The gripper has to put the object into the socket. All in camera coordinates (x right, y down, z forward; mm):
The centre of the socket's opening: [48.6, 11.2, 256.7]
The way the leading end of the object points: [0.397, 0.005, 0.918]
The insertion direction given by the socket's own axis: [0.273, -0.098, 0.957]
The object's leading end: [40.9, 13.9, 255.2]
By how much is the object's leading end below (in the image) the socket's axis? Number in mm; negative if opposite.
2.6

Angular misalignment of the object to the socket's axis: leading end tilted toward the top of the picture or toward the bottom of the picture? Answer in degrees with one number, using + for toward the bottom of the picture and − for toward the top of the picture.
5.6

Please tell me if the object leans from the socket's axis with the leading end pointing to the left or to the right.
right

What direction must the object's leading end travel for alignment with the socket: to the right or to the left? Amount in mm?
6.9 mm right
